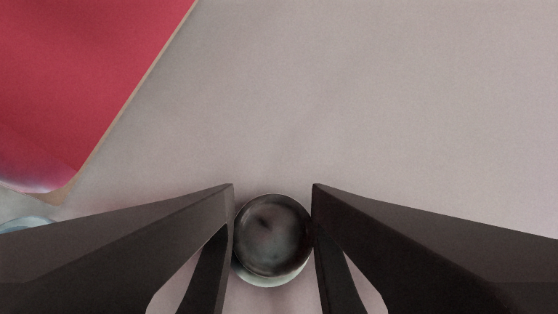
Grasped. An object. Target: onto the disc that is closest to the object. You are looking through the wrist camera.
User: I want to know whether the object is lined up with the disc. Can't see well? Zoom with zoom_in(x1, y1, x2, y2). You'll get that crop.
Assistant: zoom_in(180, 130, 350, 300)
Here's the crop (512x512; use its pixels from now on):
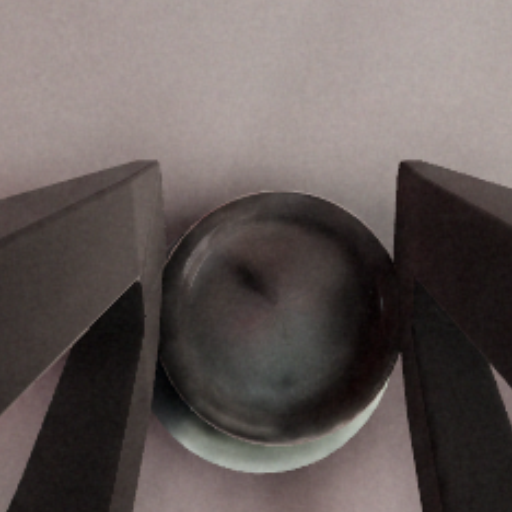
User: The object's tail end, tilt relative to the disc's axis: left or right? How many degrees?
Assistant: left, 1°
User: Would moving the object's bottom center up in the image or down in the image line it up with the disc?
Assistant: down
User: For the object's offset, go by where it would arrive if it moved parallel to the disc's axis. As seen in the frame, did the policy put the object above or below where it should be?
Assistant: Above
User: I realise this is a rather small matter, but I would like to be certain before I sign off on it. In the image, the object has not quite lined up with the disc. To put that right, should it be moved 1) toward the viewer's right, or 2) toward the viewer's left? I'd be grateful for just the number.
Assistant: 2
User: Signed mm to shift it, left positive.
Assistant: 1.8 mm
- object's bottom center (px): (279, 313)
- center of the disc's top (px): (264, 327)
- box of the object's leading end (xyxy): [156, 197, 402, 445]
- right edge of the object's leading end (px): (402, 313)
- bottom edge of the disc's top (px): (261, 470)
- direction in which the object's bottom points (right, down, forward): [0.00, 0.47, 0.88]
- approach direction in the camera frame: [-0.01, 0.43, 0.90]
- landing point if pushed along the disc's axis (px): (280, 320)
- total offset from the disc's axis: 1.9 mm
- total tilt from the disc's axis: 2°
